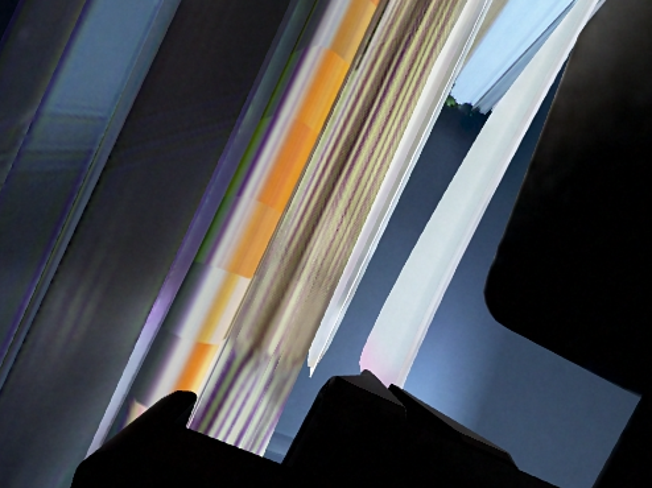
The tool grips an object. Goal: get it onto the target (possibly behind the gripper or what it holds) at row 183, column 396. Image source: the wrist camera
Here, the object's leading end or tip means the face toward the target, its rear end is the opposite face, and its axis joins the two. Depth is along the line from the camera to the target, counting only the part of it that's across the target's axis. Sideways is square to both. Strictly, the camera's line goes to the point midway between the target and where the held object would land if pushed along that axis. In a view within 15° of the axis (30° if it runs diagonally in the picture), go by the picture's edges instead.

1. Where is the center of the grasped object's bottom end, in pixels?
(435, 228)
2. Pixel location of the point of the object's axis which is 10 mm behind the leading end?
(450, 237)
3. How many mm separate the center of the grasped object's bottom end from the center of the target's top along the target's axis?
28 mm
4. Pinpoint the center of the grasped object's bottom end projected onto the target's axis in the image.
(440, 209)
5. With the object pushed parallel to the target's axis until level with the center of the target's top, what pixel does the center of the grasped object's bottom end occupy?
(389, 201)
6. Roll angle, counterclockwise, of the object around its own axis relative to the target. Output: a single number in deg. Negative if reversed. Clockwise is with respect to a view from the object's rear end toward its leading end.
4
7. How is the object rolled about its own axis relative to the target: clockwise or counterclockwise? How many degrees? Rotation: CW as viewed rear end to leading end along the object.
4 deg counterclockwise
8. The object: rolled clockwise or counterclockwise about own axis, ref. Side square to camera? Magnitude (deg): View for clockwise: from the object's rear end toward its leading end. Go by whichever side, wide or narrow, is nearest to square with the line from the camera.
14 deg clockwise
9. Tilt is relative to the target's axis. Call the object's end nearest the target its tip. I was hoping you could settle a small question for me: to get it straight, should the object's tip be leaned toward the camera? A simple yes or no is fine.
Yes
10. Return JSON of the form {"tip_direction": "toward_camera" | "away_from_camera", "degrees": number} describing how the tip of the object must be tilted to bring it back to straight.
{"tip_direction": "toward_camera", "degrees": 4}
